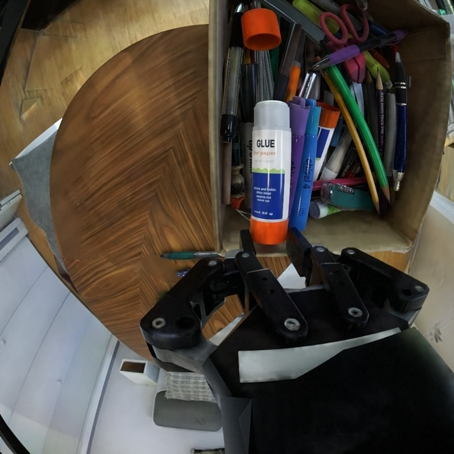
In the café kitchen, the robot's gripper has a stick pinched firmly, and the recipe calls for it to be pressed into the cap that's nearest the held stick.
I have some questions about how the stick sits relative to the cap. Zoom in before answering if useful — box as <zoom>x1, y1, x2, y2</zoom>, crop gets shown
<zoom>110, 0, 390, 280</zoom>
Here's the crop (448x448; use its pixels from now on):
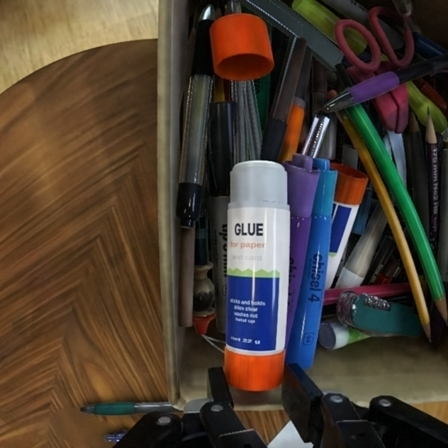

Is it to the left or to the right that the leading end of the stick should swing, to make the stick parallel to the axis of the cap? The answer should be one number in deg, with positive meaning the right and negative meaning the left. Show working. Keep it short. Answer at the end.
Leading end at (258, 166)
50 mm back along its center line: (259, 280)
If it were straight, that would be at (268, 280)
The difference has a component of 8.4 px to the left
At about 2.32 px/mm, that's 8.4 / 2.32 = 3.6 mm
Its tail end leans asin(3.6 / 50) = 4° that way, so its leading end points to the right
Answer: -4

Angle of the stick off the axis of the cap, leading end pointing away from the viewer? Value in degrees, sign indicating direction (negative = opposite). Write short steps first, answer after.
If it were straight, the stick would be seen about 74° from end-on
It's seen about 75° from end-on
Its tail end leans 75 - 74 = 1° away from the viewer, so its leading end points toward the viewer
Answer: -1

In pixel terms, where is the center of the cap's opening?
(244, 67)

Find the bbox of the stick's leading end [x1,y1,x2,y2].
[232, 159, 284, 172]

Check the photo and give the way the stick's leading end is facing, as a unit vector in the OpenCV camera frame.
[-0.02, -0.96, -0.28]

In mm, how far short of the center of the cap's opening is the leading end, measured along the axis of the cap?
52.0 mm

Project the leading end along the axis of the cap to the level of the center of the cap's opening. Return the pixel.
(244, 67)

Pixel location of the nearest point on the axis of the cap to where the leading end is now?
(258, 166)

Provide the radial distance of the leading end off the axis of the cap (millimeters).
0.2 mm
